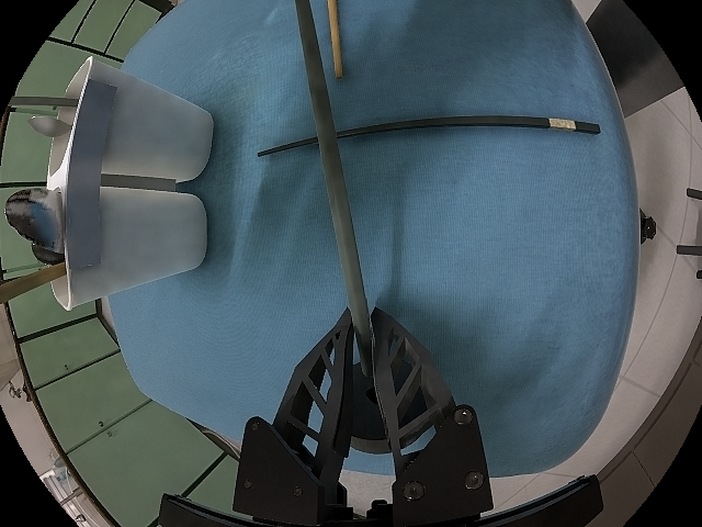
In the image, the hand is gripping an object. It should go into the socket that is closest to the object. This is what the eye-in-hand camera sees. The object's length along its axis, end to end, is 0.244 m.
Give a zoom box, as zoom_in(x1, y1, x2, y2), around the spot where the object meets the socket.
zoom_in(300, 330, 410, 440)
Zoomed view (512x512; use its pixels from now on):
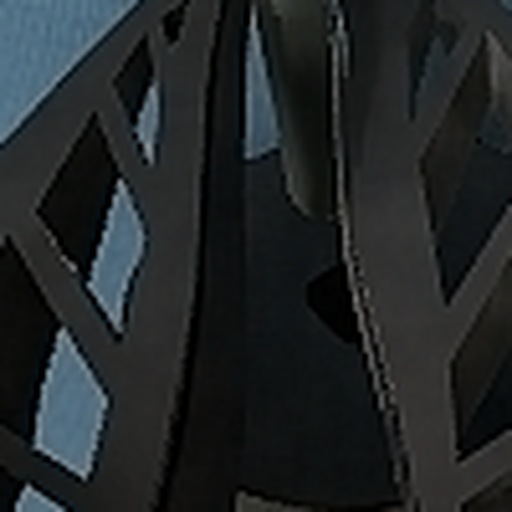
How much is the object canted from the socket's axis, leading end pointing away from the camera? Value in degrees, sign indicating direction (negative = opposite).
-3.0
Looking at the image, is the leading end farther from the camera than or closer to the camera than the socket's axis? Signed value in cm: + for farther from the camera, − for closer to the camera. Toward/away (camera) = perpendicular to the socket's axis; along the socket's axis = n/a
0.38
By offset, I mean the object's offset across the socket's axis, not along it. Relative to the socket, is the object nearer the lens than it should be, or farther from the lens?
Farther
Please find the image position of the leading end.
[327, 201]
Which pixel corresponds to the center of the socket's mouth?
[363, 295]
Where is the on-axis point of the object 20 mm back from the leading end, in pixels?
[302, 66]
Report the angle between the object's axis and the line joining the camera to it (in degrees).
45.1°
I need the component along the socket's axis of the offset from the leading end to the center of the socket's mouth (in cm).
1.36 cm
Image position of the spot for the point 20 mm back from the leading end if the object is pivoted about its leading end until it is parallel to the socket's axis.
[306, 72]
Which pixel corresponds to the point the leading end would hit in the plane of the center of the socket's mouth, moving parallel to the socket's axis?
[339, 274]
